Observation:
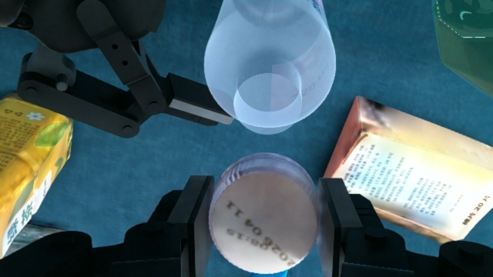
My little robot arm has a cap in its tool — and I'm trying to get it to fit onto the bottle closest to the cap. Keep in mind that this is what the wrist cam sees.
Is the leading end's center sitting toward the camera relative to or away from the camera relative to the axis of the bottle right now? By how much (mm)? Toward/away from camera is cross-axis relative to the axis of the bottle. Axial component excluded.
15.8 mm away
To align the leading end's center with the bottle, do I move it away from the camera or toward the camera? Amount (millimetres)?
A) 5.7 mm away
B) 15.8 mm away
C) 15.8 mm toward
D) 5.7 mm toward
C
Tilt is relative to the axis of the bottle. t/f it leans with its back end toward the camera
true
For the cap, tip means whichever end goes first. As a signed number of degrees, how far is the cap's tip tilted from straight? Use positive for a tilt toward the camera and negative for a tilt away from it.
-20°
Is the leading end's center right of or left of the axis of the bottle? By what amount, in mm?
0.1 mm left
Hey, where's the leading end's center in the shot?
(265, 203)
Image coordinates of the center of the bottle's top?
(267, 104)
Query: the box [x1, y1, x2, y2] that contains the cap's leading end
[213, 152, 317, 252]
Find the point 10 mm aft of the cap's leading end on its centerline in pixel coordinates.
(265, 213)
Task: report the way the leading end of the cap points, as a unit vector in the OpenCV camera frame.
[0.05, -0.16, 0.99]
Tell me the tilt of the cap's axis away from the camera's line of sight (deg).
17
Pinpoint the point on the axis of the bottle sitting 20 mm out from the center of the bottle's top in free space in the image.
(267, 131)
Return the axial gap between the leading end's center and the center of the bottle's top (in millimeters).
38.4
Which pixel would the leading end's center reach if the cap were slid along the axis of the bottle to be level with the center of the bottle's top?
(266, 141)
